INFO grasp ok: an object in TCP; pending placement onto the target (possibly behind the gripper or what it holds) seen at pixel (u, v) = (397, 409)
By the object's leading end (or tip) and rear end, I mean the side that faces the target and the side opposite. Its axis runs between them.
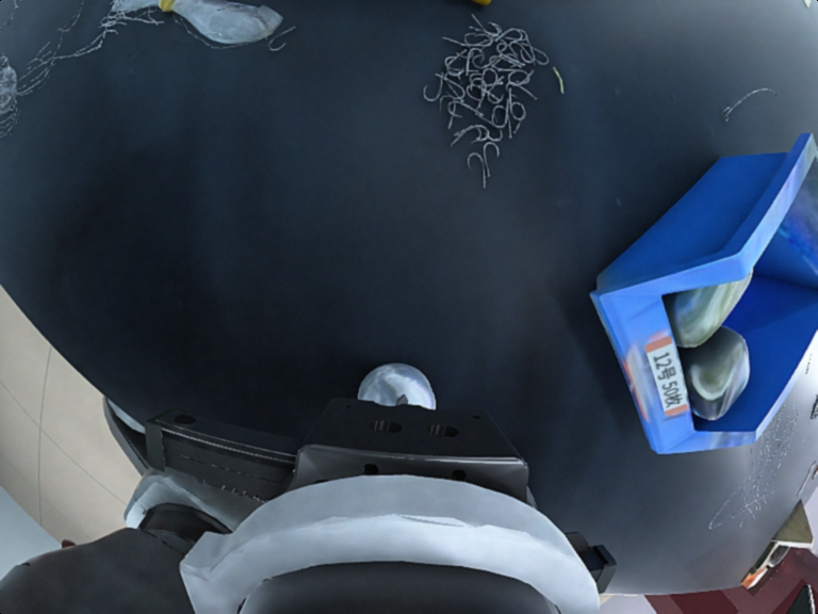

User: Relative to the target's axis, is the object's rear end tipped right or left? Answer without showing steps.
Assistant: left

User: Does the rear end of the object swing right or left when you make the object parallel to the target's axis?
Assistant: right

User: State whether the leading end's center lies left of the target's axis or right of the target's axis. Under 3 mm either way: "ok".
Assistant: ok

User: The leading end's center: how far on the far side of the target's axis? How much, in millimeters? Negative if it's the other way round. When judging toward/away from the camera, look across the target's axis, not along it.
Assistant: -3

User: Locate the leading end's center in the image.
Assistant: [399, 412]

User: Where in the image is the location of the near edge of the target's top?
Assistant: [390, 374]

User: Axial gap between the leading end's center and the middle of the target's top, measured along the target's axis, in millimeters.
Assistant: 8 mm

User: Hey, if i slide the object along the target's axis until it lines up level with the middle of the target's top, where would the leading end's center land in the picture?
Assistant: [397, 404]
